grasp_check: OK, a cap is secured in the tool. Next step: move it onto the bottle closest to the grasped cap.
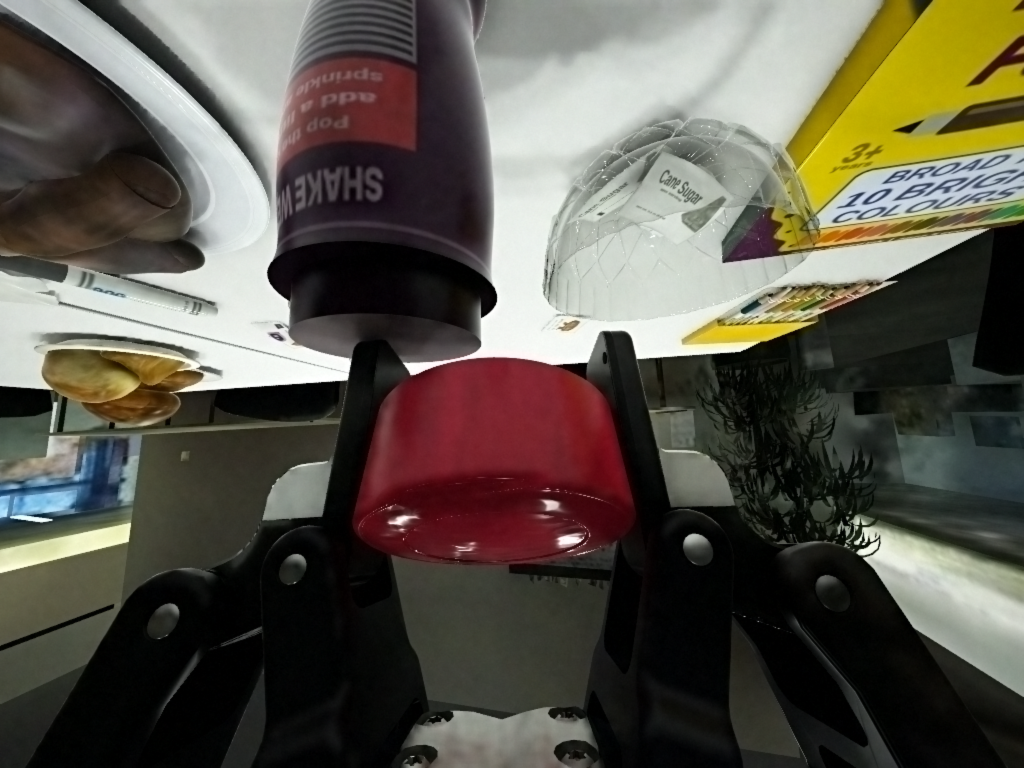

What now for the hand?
Tilt the cap's tail end 5° to the right and 30° further from the camera, pivoting on its leading end. Shift the cap 23 mm to the left and 8 mm further from the camera. Then guide it straight on.
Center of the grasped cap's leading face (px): (496, 433)
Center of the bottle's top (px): (393, 344)
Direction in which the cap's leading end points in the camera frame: [-0.04, -0.78, 0.63]
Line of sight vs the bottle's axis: 75°
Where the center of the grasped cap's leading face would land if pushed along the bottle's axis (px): (494, 337)
